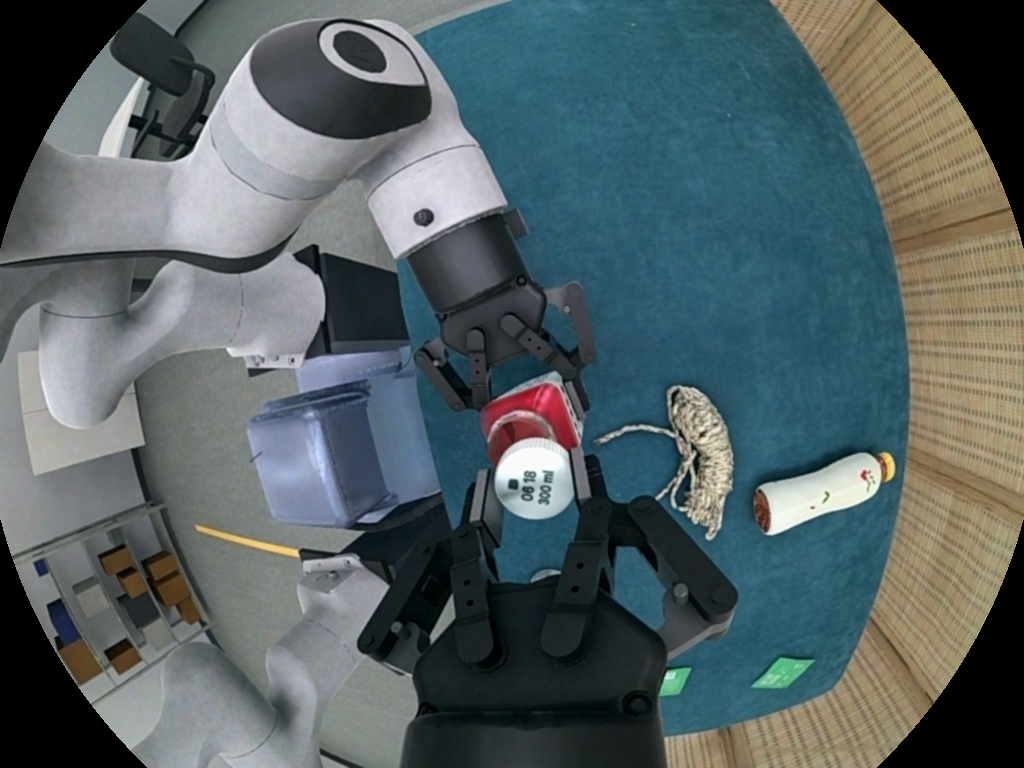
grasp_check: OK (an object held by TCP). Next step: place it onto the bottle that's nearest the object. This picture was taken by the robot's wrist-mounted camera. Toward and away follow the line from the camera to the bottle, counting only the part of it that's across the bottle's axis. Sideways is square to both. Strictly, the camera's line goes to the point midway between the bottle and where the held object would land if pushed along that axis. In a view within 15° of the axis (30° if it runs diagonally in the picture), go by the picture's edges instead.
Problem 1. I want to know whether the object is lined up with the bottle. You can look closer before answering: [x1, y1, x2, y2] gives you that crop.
[460, 370, 650, 560]
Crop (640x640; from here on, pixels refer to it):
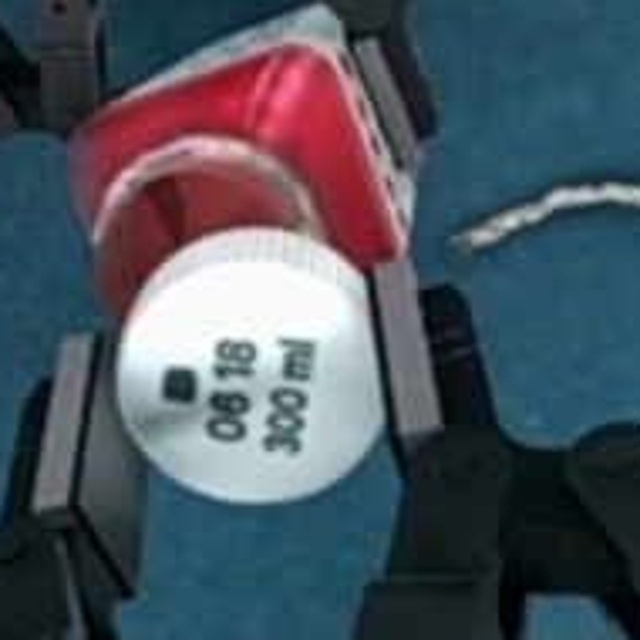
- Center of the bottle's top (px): [207, 250]
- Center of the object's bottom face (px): [259, 341]
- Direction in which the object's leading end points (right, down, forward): [0.14, -0.21, 0.97]
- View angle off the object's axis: 26 deg
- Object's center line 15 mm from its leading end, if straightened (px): [243, 376]

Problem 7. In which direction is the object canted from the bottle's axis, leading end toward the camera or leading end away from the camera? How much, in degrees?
Toward, 2 deg
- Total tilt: 7 deg
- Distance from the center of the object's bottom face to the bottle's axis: 0.0155 m
